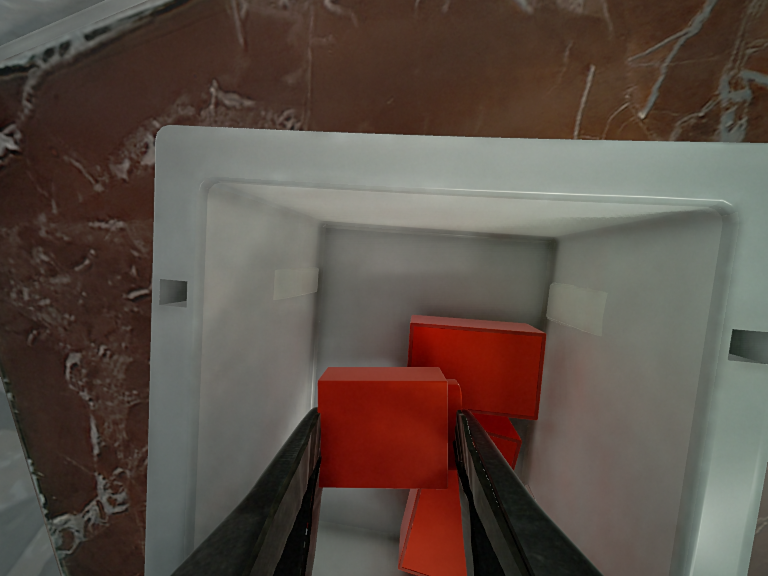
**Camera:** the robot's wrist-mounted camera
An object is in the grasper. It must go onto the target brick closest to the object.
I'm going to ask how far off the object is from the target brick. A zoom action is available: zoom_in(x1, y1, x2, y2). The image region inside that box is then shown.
zoom_in(210, 146, 640, 576)
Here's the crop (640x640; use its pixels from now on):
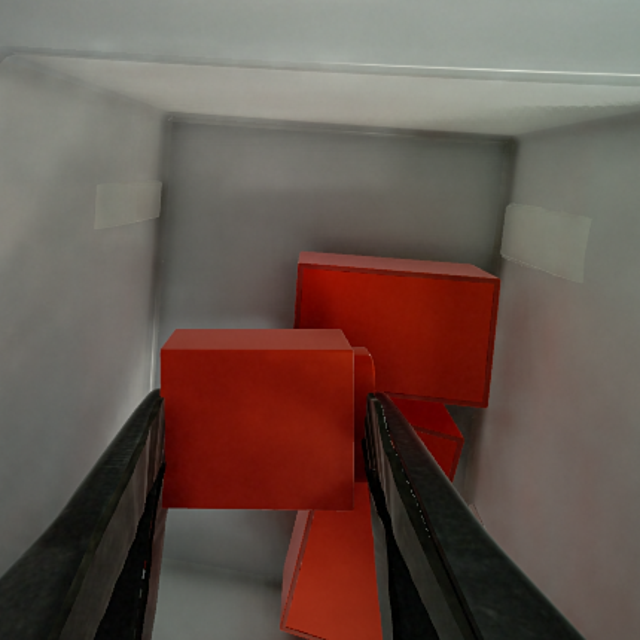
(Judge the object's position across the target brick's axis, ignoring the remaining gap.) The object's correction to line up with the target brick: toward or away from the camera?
Toward
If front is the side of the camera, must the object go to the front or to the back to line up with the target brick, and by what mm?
To the front, 9.1 mm.
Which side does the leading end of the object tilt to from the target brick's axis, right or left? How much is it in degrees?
5° left
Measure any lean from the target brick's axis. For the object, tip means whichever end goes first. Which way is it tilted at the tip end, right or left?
left
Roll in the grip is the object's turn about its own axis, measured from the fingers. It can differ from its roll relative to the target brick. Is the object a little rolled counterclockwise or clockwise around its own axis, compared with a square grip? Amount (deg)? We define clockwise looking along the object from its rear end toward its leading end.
1° clockwise
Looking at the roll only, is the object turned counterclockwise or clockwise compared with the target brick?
counterclockwise
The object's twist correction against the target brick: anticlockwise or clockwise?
The twist correction is clockwise.
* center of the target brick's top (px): (391, 334)
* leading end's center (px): (258, 396)
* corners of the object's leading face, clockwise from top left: (176, 327), (341, 328), (341, 465), (177, 464)
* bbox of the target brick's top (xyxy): [289, 261, 502, 409]
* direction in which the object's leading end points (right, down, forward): [0.03, -0.01, 1.00]
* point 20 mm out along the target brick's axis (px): (409, 368)
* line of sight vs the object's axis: 23°
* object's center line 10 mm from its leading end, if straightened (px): (253, 419)
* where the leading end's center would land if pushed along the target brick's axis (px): (263, 377)
